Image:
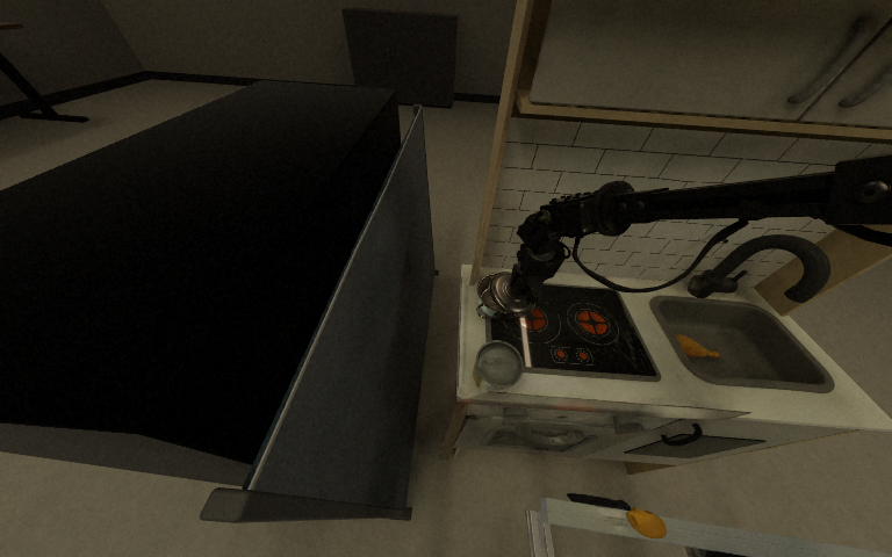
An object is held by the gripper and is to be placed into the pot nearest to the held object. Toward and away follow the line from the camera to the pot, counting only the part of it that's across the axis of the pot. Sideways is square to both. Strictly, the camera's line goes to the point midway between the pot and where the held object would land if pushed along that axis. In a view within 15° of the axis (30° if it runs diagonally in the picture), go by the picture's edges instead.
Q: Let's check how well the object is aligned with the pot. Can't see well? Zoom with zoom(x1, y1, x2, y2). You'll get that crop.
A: zoom(460, 240, 580, 360)
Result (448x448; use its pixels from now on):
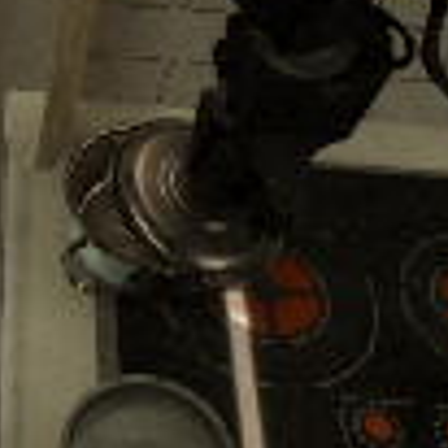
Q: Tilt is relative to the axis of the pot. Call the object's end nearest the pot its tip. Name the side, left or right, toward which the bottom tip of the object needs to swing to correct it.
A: right
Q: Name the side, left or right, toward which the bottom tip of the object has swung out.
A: left
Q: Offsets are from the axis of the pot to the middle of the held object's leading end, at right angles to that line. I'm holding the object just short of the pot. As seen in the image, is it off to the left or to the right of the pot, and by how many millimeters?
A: To the right, 15 mm
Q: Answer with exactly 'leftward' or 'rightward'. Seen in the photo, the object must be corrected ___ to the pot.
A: leftward
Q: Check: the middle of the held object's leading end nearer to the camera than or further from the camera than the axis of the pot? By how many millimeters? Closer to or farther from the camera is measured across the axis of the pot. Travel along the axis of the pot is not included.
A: Unclear from this view: probably between 21 mm nearer and 8 mm nearer. I'd look again from closer, or from another side.
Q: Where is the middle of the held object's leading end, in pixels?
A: [197, 199]
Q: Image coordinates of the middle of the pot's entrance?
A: [164, 194]
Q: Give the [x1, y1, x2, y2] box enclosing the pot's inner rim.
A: [71, 125, 259, 271]
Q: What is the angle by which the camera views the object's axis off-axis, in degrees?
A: 43
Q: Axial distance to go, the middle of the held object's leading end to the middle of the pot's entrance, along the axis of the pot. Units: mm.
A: Hard to tell at this size: about 0 to 26 mm. A closer look would help.
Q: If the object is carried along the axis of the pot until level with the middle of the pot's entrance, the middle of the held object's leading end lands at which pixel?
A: [189, 221]
